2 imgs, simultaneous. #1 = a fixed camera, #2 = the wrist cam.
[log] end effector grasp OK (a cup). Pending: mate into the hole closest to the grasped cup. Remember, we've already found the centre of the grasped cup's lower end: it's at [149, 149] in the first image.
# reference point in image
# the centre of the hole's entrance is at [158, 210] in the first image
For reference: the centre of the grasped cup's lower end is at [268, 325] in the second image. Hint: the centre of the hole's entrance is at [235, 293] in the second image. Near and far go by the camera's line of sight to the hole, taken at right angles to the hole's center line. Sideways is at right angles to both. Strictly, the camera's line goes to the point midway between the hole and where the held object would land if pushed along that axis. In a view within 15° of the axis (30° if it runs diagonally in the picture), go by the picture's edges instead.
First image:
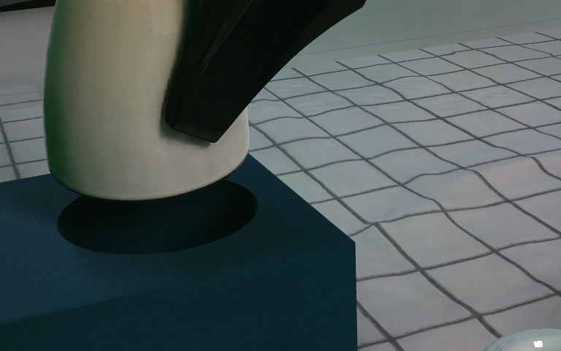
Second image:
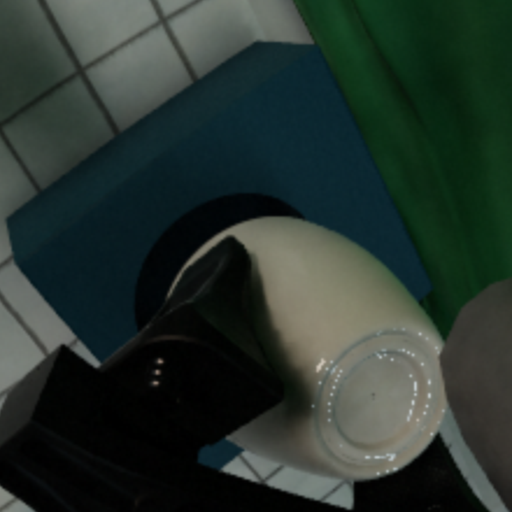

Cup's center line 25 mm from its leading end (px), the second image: [298, 345]
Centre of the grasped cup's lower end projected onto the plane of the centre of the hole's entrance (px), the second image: [240, 299]
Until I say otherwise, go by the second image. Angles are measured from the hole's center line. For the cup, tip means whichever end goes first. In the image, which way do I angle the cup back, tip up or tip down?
Tip up
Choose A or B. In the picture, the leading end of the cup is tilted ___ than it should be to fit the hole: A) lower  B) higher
A
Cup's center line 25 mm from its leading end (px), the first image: [144, 91]
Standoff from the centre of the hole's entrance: 0.024 m
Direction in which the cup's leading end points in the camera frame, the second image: [-0.44, -0.09, 0.89]
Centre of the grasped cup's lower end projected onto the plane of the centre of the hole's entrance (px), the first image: [155, 208]
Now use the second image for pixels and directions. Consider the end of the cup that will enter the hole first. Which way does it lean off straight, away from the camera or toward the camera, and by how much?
Away from the camera, 11°
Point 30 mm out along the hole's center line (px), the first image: [150, 137]
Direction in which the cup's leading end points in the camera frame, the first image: [0.00, 0.84, 0.54]
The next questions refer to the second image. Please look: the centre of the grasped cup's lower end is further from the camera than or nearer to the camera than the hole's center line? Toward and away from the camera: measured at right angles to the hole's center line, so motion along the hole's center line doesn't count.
Further
